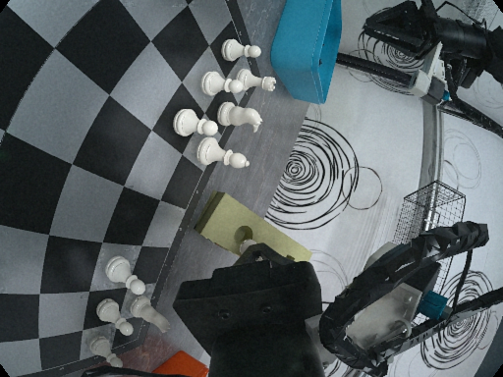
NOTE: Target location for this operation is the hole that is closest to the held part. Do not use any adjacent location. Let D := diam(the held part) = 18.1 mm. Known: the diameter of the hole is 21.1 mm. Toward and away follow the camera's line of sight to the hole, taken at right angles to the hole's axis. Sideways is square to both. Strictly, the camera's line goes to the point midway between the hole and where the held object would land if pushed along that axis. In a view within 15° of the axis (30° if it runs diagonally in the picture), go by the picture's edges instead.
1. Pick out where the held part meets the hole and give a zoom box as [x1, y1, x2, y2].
[190, 200, 290, 300]
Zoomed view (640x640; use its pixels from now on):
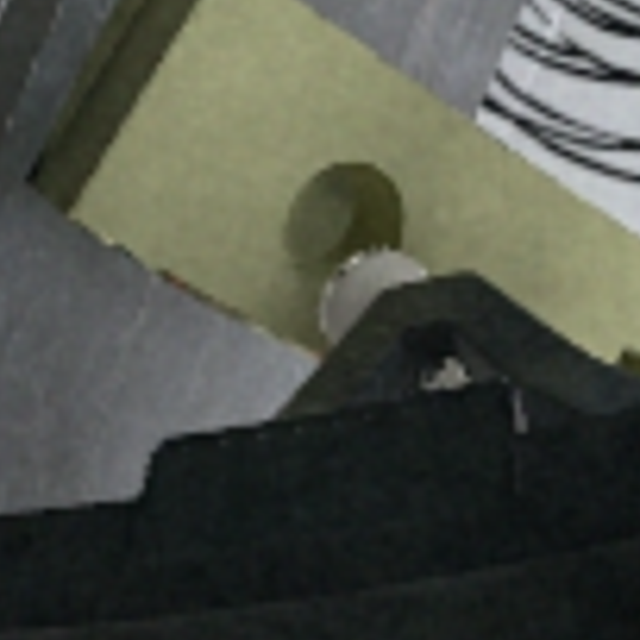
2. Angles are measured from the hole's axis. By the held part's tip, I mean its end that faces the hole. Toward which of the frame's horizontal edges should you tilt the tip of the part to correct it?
Toward the bottom edge
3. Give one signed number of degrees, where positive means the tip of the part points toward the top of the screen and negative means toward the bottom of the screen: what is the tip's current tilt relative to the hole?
4
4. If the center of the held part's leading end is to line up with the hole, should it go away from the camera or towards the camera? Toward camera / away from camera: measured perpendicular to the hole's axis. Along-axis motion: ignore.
Towards
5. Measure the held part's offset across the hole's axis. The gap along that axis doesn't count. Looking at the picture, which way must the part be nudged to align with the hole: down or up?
Up
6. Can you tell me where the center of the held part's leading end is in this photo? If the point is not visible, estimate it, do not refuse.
(368, 300)
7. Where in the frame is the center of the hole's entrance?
(346, 227)
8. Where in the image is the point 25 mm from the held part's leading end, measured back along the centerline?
(454, 362)
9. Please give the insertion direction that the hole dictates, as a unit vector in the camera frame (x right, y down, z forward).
[-0.49, -0.04, 0.87]
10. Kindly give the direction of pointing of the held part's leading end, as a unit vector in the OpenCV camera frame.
[-0.50, -0.12, 0.86]
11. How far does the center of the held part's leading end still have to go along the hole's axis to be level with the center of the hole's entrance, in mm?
6 mm
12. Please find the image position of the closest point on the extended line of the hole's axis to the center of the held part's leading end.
(365, 236)
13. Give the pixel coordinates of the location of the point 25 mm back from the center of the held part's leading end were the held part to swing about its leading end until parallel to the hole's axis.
(453, 348)
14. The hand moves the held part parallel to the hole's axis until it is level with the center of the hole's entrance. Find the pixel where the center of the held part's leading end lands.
(348, 289)
